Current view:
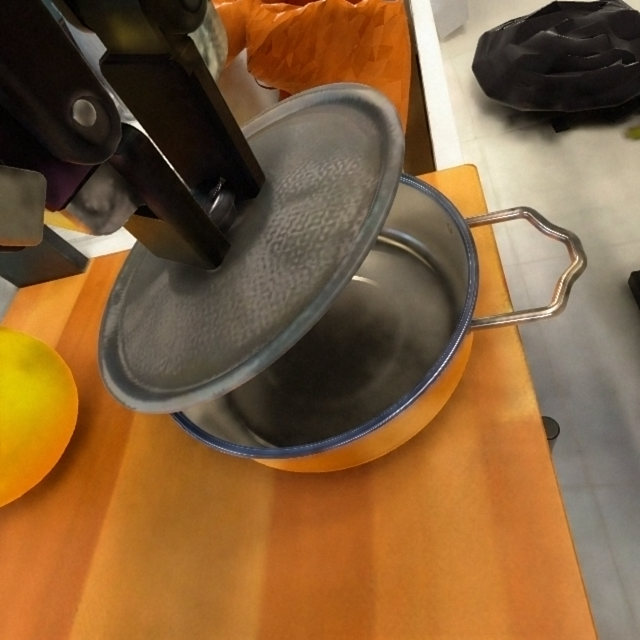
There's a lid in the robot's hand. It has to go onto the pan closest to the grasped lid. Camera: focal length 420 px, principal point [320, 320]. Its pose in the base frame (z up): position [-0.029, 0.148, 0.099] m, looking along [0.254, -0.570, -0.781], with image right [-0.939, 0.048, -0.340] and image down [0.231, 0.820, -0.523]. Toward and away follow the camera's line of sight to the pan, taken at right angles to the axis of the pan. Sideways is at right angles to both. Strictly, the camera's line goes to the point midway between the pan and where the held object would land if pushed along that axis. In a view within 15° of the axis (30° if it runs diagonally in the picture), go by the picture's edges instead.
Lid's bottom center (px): [231, 233]
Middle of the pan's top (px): [295, 283]
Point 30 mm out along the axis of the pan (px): [245, 206]
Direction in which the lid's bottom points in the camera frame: [0.56, 0.48, 0.67]

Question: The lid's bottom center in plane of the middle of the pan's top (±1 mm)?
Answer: No
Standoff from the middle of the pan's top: 20.5 mm
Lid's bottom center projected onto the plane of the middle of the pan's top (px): [266, 279]
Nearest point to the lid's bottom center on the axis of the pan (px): [263, 234]

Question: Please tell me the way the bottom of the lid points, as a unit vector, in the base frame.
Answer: [-0.24, 0.04, -0.97]

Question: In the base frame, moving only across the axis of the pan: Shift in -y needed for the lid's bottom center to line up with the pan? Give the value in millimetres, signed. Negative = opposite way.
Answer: -4.4

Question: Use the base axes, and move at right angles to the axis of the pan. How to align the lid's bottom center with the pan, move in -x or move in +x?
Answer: -x

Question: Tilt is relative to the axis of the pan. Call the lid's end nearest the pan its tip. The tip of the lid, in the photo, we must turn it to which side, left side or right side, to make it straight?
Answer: left

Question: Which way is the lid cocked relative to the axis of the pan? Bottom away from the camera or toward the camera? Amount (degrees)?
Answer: Toward, 8 degrees

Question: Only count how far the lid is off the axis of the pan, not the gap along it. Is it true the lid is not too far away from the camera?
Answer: No

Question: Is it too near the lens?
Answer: No

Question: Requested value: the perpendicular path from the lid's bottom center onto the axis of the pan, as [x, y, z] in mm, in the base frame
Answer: [-9.4, 4.4, 0.0]

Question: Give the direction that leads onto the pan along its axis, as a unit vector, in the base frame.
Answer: [0.00, 0.00, -1.00]
